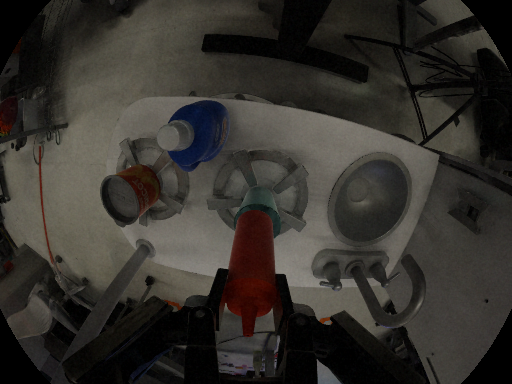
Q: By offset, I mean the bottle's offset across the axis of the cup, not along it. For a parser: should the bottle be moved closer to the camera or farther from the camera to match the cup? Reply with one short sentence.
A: It should be moved farther from the camera.
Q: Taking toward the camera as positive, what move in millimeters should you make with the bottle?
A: -5.4 mm
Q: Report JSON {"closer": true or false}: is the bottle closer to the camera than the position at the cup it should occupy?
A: {"closer": true}
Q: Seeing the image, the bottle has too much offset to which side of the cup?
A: The left
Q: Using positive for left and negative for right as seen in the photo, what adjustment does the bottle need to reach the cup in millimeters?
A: -2.7 mm
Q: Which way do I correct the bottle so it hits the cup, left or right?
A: right
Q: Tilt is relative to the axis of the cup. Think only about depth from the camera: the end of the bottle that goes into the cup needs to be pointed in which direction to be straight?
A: Away from the camera
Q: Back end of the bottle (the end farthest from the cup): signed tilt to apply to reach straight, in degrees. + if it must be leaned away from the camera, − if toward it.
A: -3°
